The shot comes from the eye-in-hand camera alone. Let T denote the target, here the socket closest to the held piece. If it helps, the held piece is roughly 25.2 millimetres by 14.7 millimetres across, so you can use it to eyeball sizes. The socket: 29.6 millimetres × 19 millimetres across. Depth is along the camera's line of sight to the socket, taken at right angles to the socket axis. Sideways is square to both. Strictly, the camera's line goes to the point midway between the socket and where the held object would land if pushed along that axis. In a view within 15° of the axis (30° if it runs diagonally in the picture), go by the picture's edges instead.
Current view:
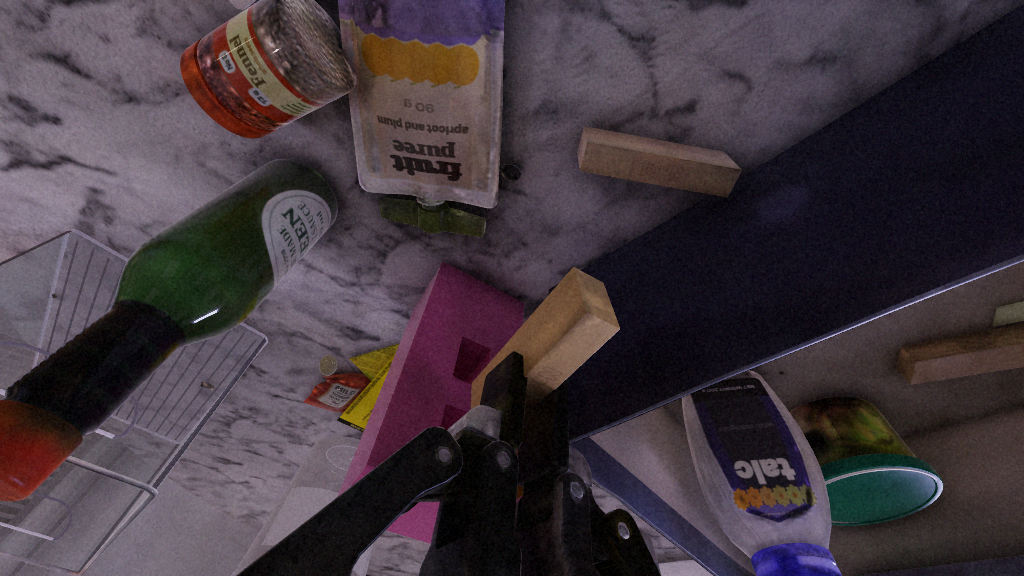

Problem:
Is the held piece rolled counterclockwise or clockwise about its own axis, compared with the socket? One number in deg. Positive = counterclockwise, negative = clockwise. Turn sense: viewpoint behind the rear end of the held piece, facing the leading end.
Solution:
6
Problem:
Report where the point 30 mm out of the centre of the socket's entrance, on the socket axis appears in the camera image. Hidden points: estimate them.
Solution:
[489, 405]
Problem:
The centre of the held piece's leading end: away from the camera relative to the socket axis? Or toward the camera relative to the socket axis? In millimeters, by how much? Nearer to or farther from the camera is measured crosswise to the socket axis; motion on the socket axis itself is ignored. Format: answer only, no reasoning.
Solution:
away, 3.4 mm
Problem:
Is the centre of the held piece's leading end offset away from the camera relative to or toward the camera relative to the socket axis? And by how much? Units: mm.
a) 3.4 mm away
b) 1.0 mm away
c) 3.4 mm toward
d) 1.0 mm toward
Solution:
a
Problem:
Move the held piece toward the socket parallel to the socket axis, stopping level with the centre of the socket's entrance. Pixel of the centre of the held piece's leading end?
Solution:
[462, 433]
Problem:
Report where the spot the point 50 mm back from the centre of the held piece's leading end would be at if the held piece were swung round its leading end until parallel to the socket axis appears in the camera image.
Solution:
[549, 345]
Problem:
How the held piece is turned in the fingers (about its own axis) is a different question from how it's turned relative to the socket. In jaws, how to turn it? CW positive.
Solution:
+6°
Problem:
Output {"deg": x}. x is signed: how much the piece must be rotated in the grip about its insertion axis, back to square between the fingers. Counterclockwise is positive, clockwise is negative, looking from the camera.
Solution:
{"deg": -6}
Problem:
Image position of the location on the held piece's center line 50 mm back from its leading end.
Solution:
[552, 341]
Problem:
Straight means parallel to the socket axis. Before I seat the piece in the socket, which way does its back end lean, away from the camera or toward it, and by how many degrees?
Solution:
Away from the camera, by 4 degrees.
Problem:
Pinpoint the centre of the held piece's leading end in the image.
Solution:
[484, 411]
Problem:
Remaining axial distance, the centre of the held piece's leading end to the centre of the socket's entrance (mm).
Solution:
21.9 mm
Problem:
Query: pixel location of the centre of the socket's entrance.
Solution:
[458, 438]
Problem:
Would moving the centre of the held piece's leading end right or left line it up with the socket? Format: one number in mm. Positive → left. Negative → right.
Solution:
0.3
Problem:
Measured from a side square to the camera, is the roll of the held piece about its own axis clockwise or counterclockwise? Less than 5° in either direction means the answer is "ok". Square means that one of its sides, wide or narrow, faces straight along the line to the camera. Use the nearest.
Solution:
counterclockwise
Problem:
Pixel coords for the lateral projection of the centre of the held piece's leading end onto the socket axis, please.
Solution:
[480, 415]
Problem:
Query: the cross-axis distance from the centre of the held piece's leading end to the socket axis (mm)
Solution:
3.4 mm
